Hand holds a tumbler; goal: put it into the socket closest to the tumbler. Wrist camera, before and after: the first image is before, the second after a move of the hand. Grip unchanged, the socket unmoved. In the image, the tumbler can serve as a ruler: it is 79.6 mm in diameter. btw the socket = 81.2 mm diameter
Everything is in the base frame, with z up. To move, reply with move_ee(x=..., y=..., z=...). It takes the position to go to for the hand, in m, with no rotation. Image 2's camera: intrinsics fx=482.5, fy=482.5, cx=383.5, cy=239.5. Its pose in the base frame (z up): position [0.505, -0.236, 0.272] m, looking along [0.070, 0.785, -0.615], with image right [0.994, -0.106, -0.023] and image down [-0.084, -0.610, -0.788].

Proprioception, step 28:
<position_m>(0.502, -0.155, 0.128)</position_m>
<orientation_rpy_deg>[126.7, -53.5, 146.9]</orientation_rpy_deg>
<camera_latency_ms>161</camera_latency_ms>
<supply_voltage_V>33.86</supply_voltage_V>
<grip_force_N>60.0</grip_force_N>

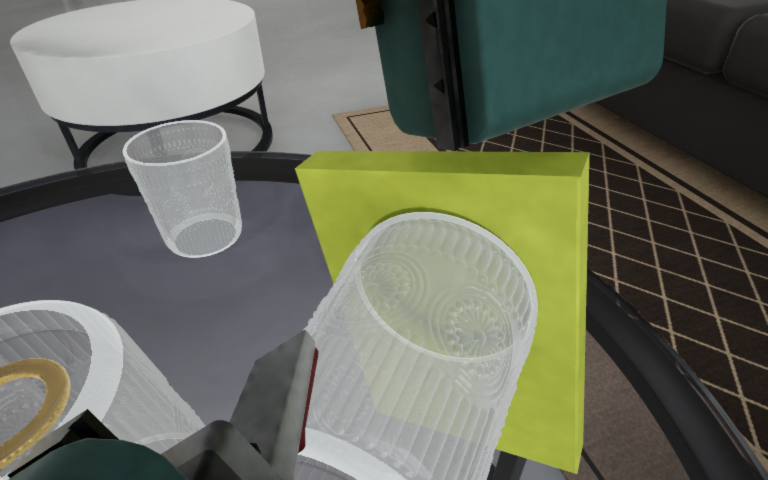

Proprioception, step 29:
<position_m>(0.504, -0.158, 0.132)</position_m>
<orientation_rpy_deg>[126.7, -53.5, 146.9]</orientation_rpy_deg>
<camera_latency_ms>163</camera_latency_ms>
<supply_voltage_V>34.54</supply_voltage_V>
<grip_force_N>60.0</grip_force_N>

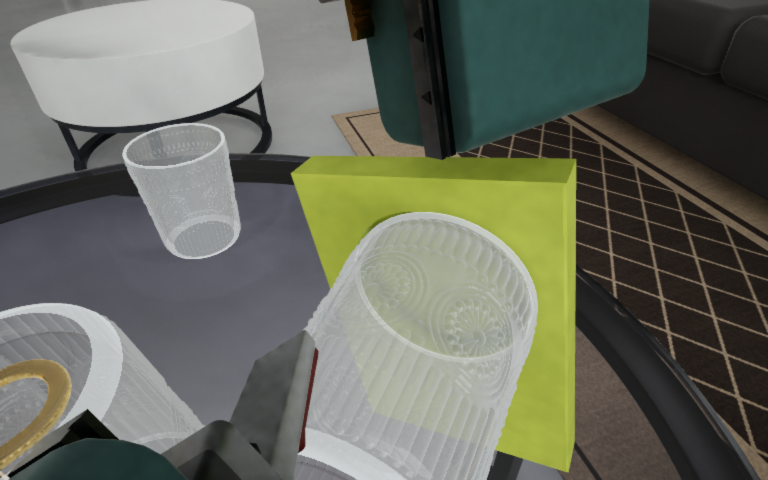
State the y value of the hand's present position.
-0.158

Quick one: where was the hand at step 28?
(0.502, -0.155, 0.128)
